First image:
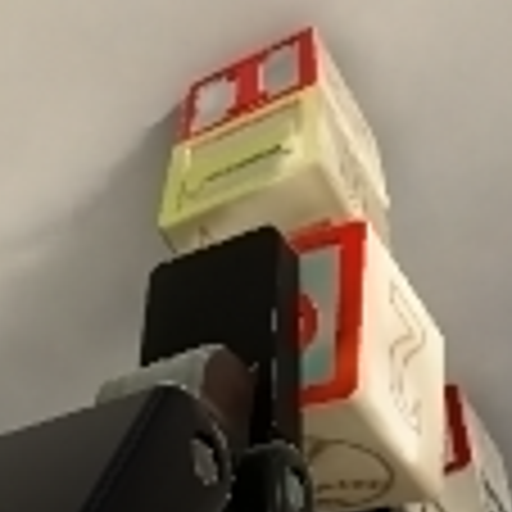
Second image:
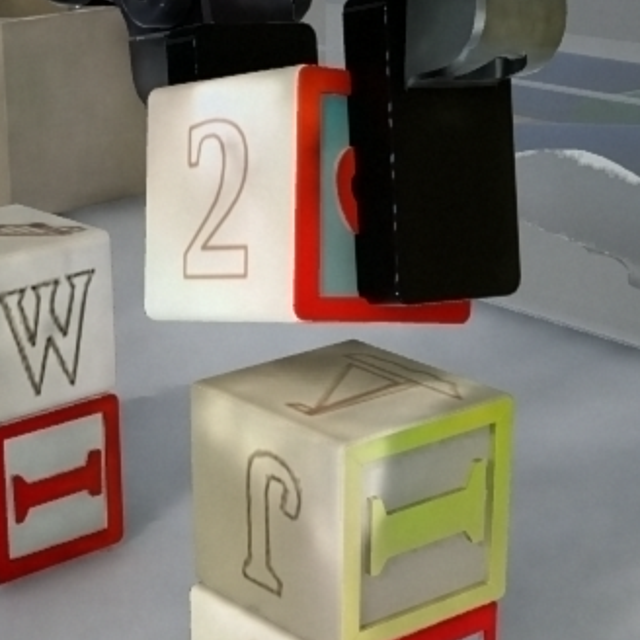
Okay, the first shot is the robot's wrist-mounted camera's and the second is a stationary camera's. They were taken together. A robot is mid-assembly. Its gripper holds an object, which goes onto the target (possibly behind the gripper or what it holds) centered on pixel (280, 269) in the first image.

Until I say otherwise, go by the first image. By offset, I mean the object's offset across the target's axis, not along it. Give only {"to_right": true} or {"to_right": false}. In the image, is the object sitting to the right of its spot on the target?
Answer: {"to_right": true}

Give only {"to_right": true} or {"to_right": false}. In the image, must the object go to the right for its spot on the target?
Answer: {"to_right": false}

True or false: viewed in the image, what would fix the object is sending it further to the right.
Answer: False

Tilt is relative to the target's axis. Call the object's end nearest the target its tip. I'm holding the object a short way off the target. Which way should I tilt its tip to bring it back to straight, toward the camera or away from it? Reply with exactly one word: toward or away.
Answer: away

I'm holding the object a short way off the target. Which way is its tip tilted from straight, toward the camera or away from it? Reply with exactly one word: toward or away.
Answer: toward

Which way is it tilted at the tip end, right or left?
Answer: right
